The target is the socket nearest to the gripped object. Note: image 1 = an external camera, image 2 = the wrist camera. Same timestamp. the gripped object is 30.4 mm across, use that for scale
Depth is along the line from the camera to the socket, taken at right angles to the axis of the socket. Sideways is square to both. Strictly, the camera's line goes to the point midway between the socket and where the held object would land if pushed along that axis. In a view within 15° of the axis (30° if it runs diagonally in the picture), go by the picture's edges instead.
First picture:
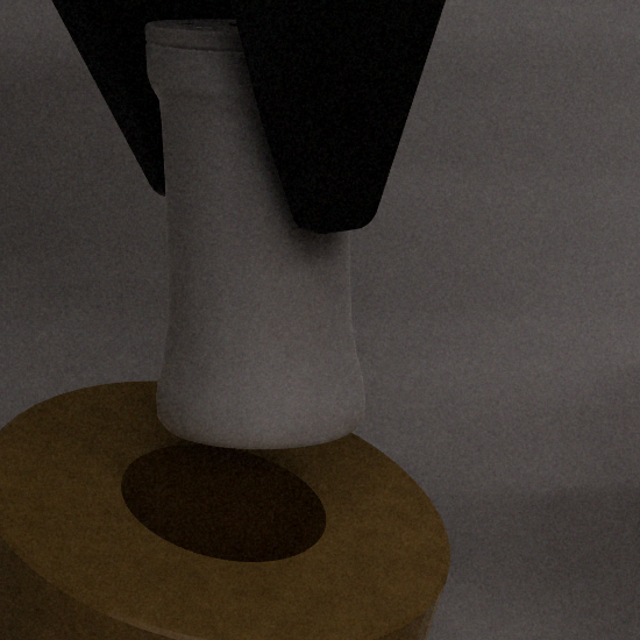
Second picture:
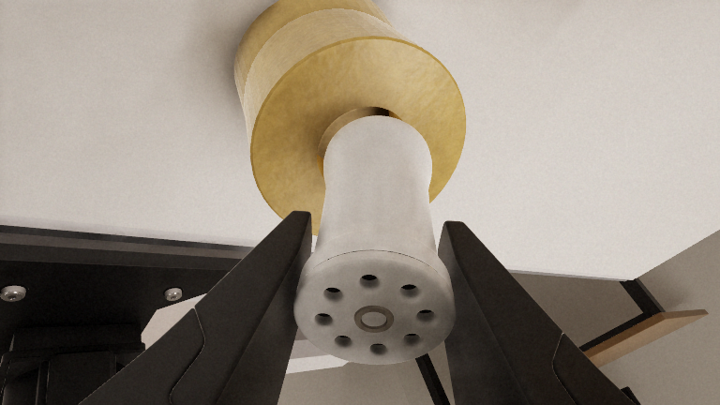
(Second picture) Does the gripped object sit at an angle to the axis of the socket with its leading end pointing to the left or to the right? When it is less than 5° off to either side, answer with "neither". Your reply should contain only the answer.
Right
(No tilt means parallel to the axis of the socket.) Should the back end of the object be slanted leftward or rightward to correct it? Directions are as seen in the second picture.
It should be slanted rightward.
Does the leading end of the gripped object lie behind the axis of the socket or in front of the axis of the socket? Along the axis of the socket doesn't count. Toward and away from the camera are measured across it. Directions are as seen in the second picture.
In front
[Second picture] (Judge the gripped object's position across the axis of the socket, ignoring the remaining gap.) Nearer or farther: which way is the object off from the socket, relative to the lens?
Nearer
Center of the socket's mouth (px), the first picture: (225, 500)
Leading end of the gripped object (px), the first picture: (261, 422)
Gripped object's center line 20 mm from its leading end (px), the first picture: (259, 287)
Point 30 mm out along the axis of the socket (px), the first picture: (265, 324)
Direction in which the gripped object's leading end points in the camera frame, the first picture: [-0.04, 0.92, 0.38]
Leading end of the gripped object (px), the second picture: (377, 162)
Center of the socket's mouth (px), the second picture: (365, 153)
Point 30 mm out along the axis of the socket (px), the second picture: (396, 205)
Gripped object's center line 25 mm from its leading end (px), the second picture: (376, 215)
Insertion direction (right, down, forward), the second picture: [-0.27, -0.55, 0.79]
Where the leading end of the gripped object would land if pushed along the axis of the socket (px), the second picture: (364, 142)
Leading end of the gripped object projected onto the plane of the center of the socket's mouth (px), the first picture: (244, 495)
